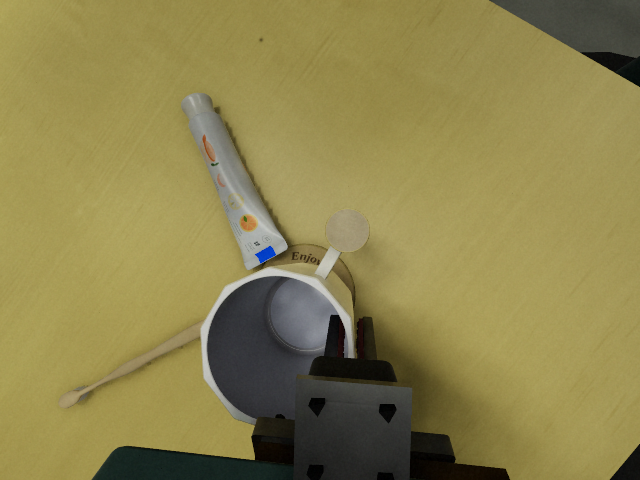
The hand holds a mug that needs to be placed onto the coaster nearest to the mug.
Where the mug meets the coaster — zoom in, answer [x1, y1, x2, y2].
[160, 210, 410, 460]
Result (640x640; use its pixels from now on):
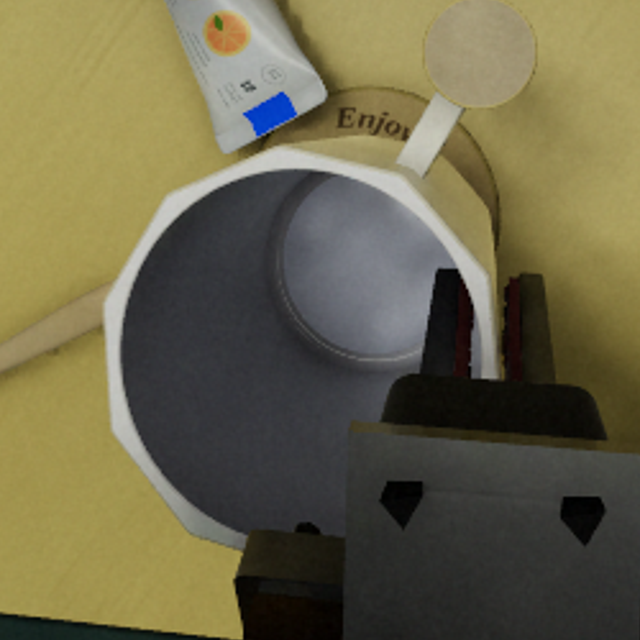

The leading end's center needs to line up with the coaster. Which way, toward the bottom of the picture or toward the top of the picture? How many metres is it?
0.010 m up

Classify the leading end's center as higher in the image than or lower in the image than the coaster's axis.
lower

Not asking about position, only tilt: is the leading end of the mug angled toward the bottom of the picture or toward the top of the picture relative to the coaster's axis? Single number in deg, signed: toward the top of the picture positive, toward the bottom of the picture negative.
-0.8

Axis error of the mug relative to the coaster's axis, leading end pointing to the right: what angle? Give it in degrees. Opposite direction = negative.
-0.9
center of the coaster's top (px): [368, 216]
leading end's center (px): [375, 256]
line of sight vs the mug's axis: 13.8°
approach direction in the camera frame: [0.12, 0.04, 0.99]
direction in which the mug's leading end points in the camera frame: [0.11, 0.06, 0.99]
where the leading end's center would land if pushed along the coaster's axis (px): [386, 243]
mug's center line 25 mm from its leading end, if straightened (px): [361, 273]
